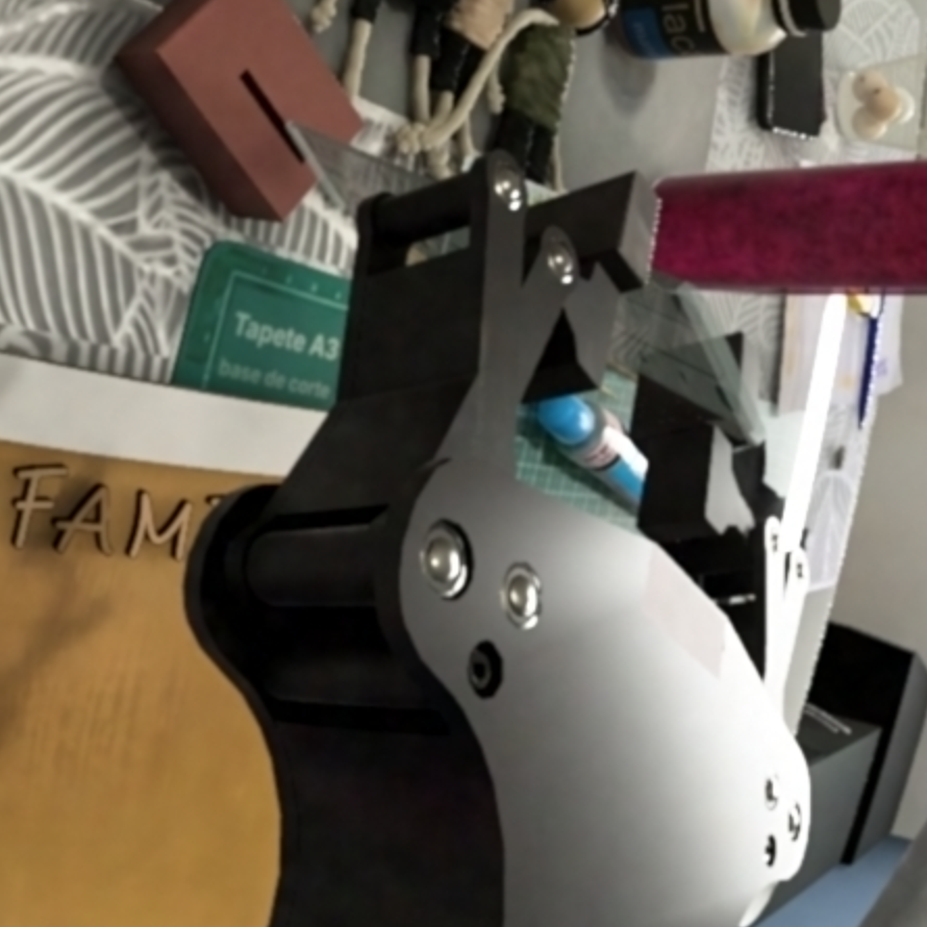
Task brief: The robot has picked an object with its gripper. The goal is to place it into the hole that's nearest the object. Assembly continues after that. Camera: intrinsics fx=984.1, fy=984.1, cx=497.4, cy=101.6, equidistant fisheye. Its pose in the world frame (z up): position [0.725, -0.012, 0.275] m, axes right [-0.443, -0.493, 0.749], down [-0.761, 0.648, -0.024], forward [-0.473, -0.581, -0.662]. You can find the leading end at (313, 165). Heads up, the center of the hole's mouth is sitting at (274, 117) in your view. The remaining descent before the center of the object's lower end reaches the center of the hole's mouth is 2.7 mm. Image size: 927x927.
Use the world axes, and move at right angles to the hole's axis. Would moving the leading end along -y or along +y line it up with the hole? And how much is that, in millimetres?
-y, 0.4 mm

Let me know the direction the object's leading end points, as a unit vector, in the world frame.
[-0.11, -0.33, -0.94]

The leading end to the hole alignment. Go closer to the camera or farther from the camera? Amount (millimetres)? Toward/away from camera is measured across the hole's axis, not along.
Closer, 11.2 mm

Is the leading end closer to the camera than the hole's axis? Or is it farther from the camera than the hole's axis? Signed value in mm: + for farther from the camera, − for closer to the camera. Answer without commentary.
+11.2

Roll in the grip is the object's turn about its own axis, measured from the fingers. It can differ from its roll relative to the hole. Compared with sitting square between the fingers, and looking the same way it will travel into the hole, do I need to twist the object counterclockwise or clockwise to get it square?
counterclockwise

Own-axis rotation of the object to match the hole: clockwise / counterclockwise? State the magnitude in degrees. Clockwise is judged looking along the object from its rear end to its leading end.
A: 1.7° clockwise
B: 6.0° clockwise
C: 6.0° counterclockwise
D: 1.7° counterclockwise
C

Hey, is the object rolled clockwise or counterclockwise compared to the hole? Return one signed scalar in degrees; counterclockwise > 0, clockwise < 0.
-6.0

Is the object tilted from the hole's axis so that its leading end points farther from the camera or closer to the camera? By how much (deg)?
Farther, 19.1°

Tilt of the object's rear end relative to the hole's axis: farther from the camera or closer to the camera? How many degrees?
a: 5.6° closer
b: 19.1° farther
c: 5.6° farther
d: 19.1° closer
d

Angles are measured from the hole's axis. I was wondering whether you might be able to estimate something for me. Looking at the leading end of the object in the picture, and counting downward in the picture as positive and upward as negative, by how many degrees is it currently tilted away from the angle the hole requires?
-8.1°

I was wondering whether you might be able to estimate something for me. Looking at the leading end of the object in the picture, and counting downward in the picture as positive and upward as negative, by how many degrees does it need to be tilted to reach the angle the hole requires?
+8.1°

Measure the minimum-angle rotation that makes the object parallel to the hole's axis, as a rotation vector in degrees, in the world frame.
[20, -7, 0]
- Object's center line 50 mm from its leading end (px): (382, 201)
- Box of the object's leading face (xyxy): [283, 120, 341, 208]
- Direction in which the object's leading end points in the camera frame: [-0.48, -0.11, 0.87]
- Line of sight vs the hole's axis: 35.5°
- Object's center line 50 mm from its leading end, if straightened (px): (443, 170)
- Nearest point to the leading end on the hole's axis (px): (280, 117)
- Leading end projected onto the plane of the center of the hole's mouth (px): (307, 165)
